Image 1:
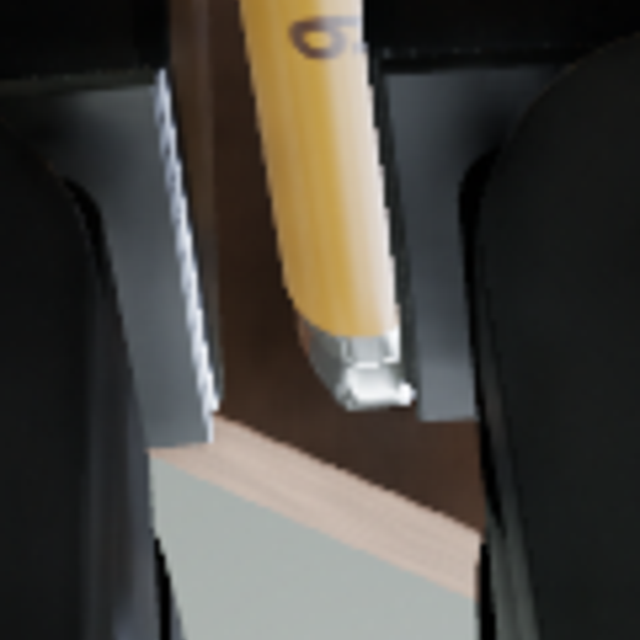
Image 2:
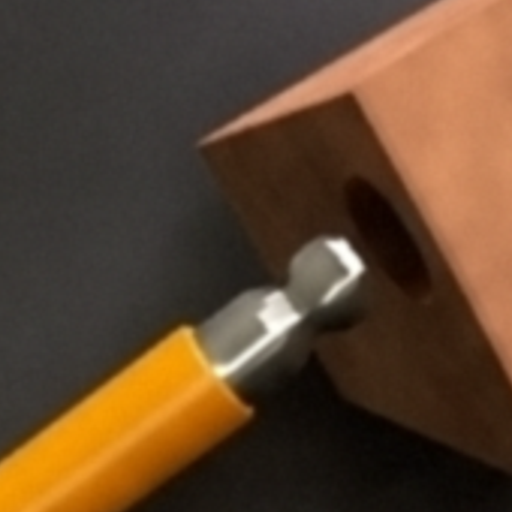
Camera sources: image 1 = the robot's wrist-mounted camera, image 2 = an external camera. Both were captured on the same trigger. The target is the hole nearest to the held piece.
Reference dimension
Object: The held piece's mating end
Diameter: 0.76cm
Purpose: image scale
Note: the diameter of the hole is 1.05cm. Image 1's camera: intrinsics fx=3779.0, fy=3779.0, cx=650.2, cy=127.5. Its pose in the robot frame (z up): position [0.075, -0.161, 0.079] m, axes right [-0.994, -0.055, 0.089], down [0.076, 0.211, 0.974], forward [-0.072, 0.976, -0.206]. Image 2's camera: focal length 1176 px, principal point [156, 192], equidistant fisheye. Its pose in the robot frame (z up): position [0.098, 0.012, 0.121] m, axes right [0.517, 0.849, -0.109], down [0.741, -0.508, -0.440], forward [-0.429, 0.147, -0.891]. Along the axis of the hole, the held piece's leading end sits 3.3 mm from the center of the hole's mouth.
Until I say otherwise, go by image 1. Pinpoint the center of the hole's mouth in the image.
[396, 309]

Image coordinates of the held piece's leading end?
[373, 364]

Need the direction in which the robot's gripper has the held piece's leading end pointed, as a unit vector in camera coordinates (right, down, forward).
[-0.02, 0.46, 0.89]

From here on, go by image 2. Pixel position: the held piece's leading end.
[361, 261]

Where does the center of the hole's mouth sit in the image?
[386, 239]

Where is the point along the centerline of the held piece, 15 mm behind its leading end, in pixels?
[179, 399]

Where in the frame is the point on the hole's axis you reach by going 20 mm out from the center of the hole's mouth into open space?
[138, 395]

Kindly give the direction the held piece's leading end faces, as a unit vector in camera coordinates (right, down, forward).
[0.79, -0.61, -0.09]

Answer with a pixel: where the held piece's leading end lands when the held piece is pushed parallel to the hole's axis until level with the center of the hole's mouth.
[402, 235]

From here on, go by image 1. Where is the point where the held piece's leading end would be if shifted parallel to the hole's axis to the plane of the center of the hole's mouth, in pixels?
[374, 374]

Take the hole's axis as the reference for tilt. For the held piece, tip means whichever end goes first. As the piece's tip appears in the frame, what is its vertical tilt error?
Tip tilted down

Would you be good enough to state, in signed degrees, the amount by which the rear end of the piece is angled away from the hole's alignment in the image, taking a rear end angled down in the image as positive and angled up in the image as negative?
-14.9°

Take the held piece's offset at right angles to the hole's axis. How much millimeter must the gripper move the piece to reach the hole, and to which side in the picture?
1.1 mm to the right

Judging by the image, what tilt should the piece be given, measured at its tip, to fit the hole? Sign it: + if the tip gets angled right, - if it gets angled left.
-1.8°

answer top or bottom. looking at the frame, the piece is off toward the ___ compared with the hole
bottom

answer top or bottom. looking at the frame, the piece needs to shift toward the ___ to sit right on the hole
top
